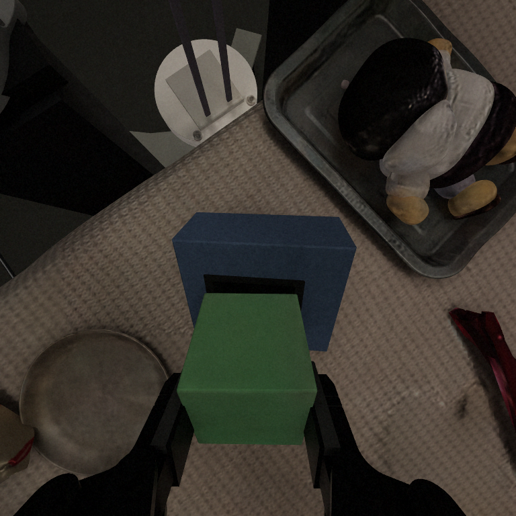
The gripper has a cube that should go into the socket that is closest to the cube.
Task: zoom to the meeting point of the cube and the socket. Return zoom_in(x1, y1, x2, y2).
zoom_in(120, 200, 380, 460)
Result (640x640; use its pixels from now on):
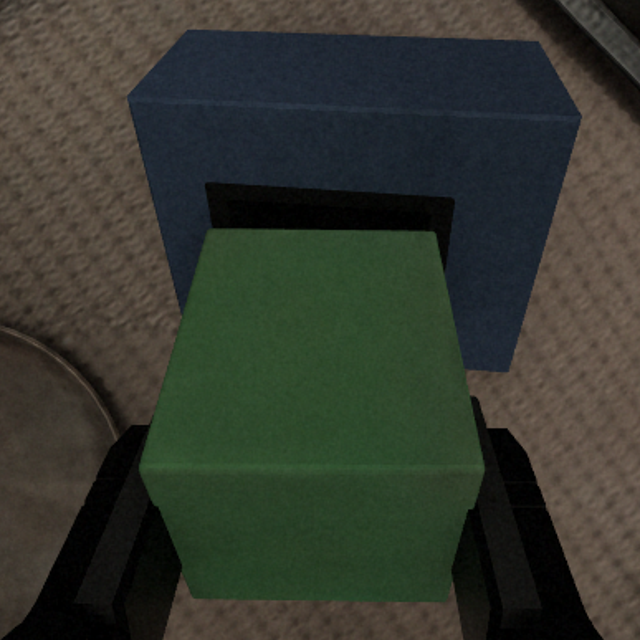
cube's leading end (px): [324, 304]
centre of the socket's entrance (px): [329, 277]
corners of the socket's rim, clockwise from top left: [227, 199], [432, 211], [416, 344], [246, 331]
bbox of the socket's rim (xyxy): [227, 199, 432, 344]
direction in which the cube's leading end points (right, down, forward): [0.02, -0.55, 0.84]
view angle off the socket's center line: 48°
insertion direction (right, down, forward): [0.09, -0.54, 0.83]
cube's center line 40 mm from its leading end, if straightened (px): [298, 482]
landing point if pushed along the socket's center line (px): [331, 259]
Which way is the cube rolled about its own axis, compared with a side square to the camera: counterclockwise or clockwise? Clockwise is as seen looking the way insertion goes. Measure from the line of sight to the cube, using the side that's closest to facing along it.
counterclockwise
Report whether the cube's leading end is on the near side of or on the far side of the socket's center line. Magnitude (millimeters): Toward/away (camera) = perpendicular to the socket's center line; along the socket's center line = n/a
near side, 7 mm
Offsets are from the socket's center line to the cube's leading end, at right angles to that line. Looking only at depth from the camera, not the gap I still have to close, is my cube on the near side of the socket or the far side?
It's on the near side.
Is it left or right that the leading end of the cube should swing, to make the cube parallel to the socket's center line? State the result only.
right
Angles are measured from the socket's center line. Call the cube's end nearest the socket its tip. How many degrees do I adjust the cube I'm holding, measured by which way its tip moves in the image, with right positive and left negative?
4°
